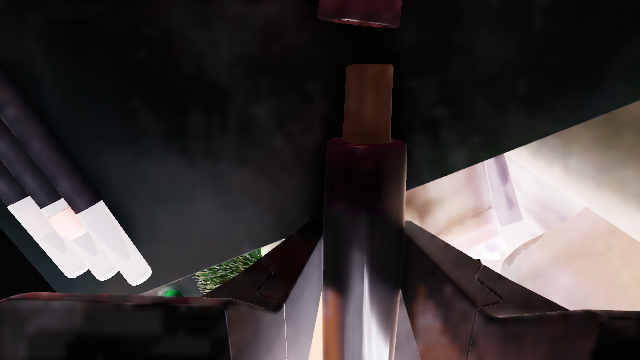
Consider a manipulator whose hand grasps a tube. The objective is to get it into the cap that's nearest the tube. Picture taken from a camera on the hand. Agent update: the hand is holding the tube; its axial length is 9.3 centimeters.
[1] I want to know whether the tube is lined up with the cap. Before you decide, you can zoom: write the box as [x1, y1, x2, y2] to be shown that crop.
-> [290, 0, 540, 250]
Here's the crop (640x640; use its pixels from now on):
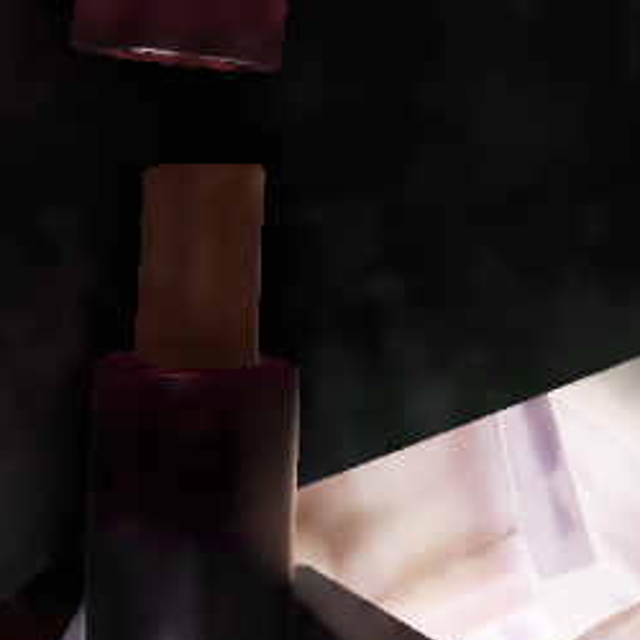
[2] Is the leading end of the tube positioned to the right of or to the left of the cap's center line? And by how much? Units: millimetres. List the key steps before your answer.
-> Leading end at (203, 165), cap at (173, 59)
Gap along the axis ≈ 8.9 mm
Pushed straight in, it lands at (219, 67)
Its miss has a component of 46.0 px to the right
Scale that way ≈ 10.78 px/mm
Offset = 46.0 / 10.78 = 4.3 mm
Final answer: 4.3 mm right
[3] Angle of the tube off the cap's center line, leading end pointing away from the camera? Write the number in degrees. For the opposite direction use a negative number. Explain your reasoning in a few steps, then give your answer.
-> If it were straight, the tube would be seen about 92° from end-on
It's seen about 87° from end-on
Its tail end leans 92 - 87 = 5° nearer to the camera, so its leading end points further from the camera
Final answer: +5
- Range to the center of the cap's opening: 8.9 cm
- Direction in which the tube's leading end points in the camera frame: [0.00, -0.96, -0.27]
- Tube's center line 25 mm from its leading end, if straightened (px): (166, 407)
